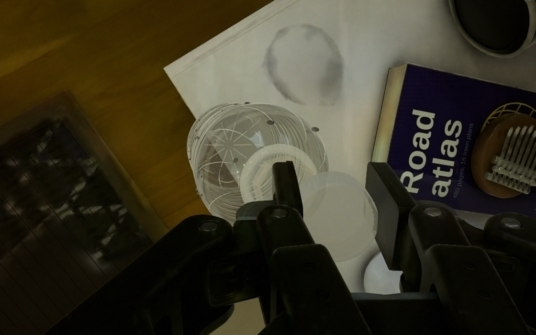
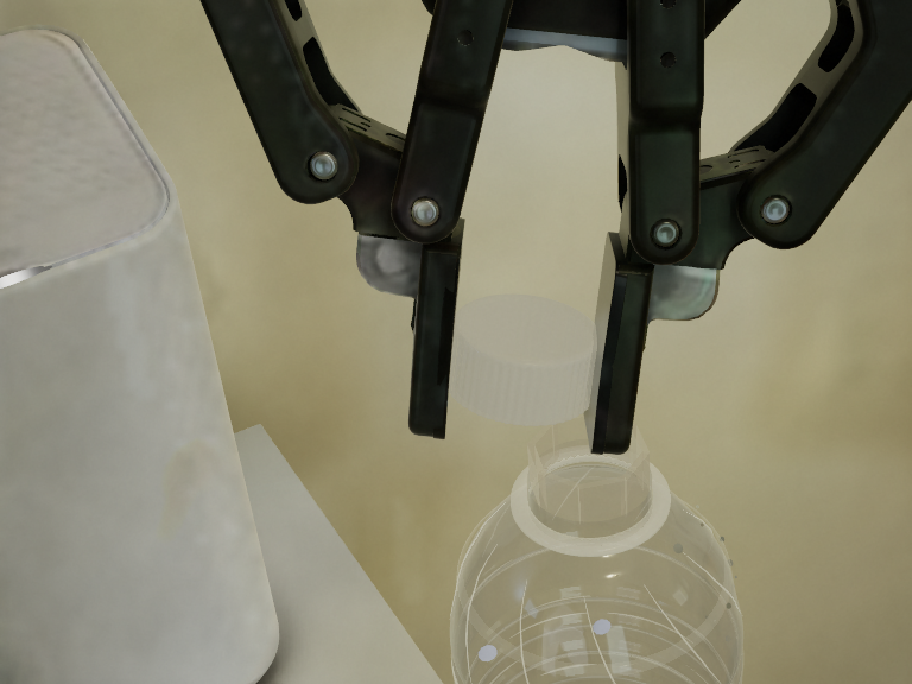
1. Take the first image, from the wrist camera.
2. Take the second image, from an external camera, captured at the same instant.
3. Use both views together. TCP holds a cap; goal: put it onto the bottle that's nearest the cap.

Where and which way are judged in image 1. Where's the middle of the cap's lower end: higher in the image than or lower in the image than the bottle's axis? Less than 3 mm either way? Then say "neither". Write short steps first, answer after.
Leading end at [330, 209], bottle at [287, 189]
Gap along the axis ≈ 11.4 mm
Pushed straight on, it lands at [320, 203]
Its miss has a component of 15.0 px down in the image
Scale that way ≈ 2.61 px/mm
Offset = 15.0 / 2.61 = 5.7 mm
Answer: Lower
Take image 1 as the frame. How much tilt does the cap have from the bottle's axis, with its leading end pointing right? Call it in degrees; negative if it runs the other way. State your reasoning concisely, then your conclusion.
Leading end at [330, 209]
10 mm back along its center line: [334, 220]
If it were straight, that would be at [339, 216]
The difference has a component of 4.9 px left
At about 2.83 px/mm, that's 4.9 / 2.83 = 1.7 mm
Its back end leans asin(1.7 / 10) = 10° that way, so its leading end points right
Answer: +10
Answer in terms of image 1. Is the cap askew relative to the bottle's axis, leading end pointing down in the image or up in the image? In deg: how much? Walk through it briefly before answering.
Leading end at [330, 209]
10 mm back along its center line: [334, 220]
If it were straight, that would be at [339, 216]
The difference has a component of 3.7 px down in the image
At about 2.9 px/mm, that's 3.7 / 2.9 = 1.3 mm
Its back end leans asin(1.3 / 10) = 7° that way, so its leading end points up in the image
Answer: Up, 7°
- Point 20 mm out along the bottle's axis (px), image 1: [301, 200]
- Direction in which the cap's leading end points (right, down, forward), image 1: [-0.02, -0.26, 0.96]
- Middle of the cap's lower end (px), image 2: [519, 386]
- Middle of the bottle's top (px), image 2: [588, 448]
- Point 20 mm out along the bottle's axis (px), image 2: [585, 366]
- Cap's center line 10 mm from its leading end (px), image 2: [525, 341]
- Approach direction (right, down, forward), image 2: [0.09, 0.81, 0.58]
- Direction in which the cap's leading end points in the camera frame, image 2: [-0.09, 0.87, 0.48]
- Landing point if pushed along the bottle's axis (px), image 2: [522, 431]
